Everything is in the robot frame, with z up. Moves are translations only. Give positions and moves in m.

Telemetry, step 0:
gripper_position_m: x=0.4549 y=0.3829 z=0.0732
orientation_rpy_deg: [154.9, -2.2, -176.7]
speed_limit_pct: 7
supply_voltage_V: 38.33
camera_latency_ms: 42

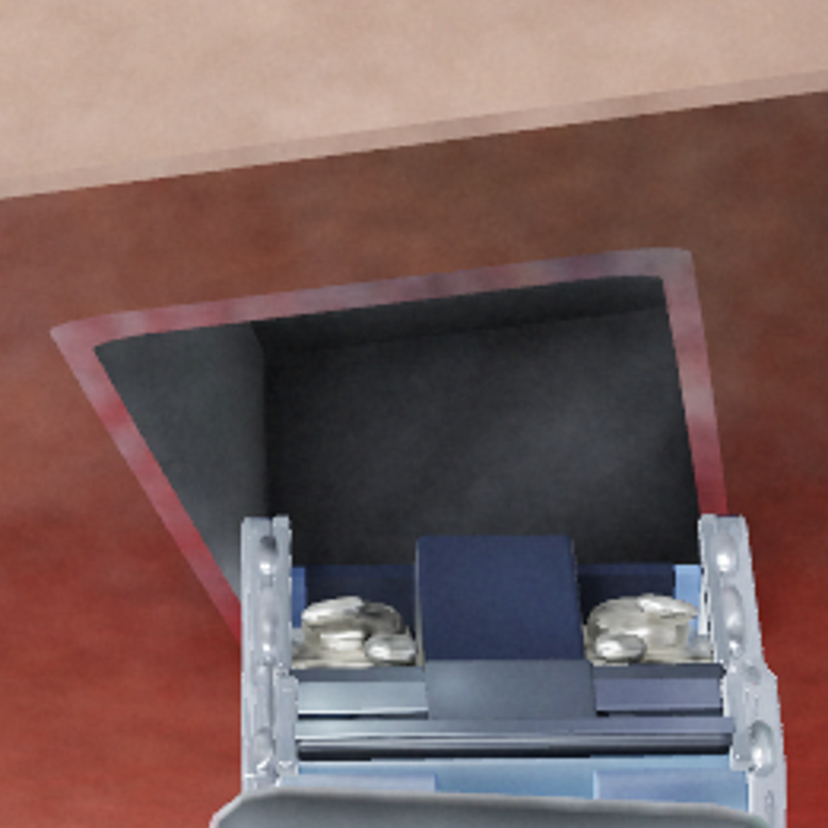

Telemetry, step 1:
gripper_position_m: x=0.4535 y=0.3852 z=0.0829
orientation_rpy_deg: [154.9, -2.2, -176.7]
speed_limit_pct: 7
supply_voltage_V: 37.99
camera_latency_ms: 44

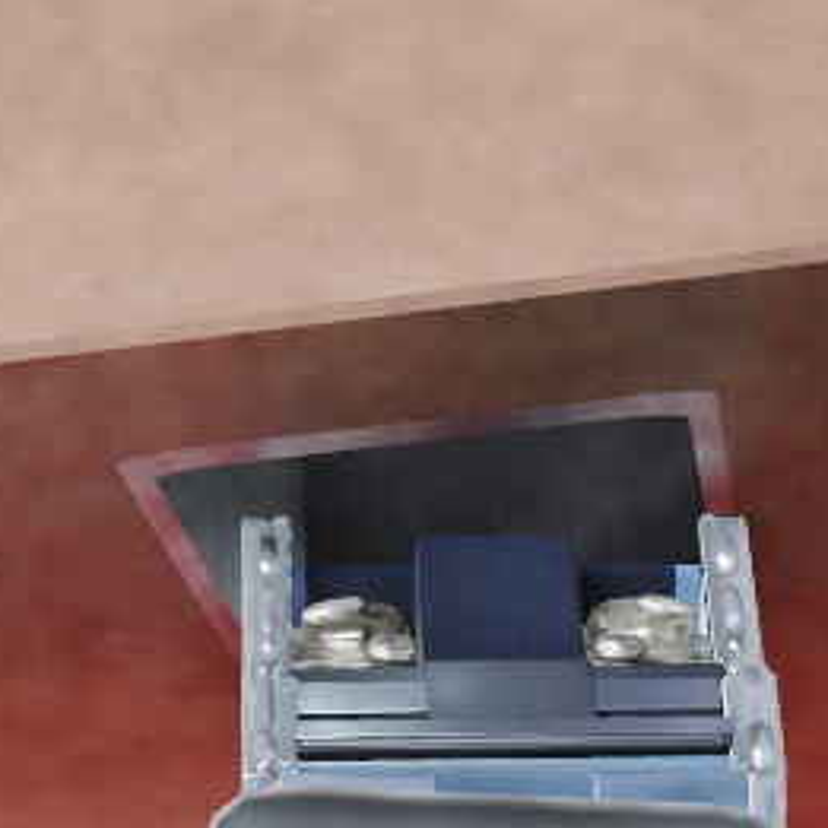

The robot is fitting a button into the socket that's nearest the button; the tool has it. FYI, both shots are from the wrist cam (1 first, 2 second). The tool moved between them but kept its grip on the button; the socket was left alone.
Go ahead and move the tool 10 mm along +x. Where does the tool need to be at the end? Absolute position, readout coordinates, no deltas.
x=0.4635 y=0.3852 z=0.0829
